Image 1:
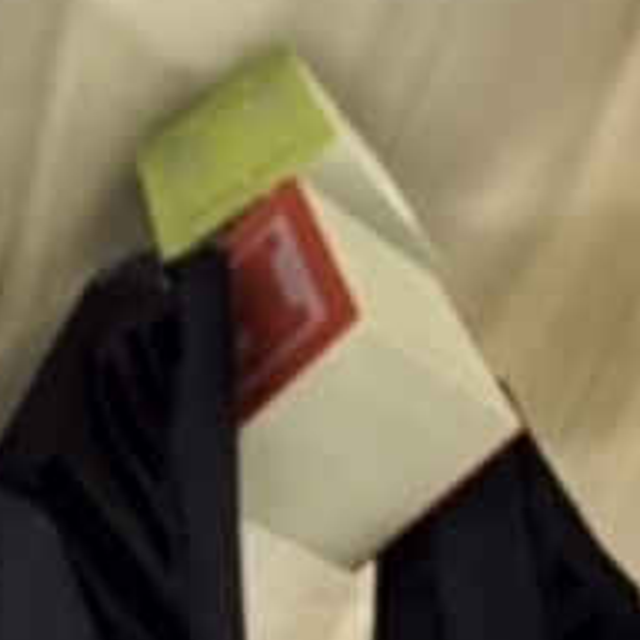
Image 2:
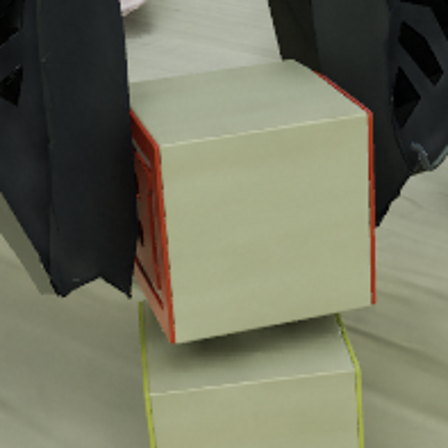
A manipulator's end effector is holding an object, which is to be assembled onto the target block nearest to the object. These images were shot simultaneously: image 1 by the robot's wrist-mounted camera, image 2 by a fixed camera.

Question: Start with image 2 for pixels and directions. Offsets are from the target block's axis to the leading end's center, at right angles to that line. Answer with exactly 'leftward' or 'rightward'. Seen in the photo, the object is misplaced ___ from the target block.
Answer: rightward

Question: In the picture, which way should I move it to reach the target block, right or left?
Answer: left

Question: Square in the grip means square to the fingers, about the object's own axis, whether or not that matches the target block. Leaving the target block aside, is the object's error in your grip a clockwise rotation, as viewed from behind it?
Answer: Yes

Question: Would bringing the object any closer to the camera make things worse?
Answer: No

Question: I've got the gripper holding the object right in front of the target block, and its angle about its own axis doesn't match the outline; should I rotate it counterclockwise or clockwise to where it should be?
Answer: Rotate it 11° clockwise.

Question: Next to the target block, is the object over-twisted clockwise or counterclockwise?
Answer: counterclockwise

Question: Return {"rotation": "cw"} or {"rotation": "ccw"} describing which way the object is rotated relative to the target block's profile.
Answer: {"rotation": "ccw"}
